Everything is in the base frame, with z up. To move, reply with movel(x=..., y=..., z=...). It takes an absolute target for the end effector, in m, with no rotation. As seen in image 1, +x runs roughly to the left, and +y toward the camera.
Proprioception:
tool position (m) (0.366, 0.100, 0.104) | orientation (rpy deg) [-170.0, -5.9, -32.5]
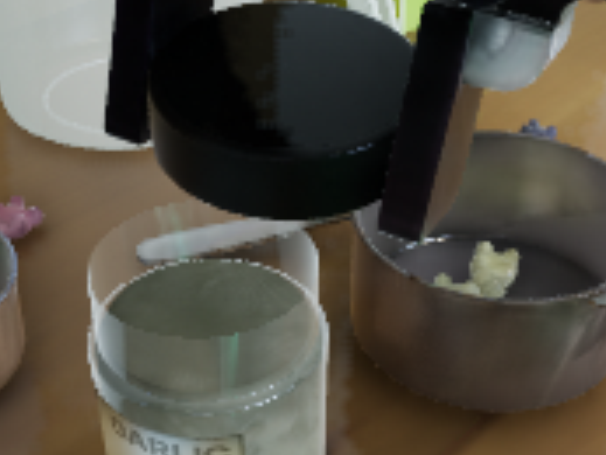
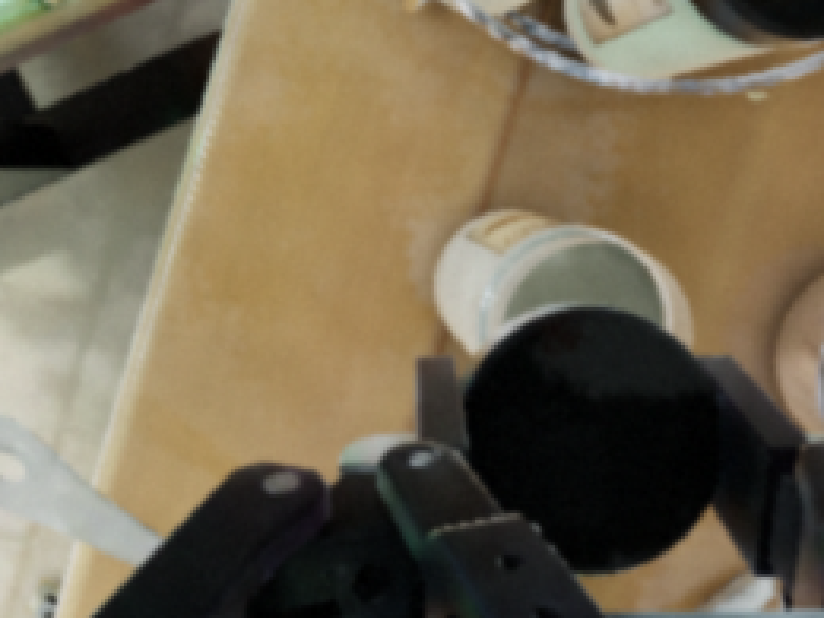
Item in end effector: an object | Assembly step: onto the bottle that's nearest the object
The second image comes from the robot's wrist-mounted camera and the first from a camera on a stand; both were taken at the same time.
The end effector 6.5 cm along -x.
movel(x=0.301, y=0.100, z=0.104)

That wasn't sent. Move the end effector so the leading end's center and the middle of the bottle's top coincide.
movel(x=0.381, y=0.104, z=0.068)
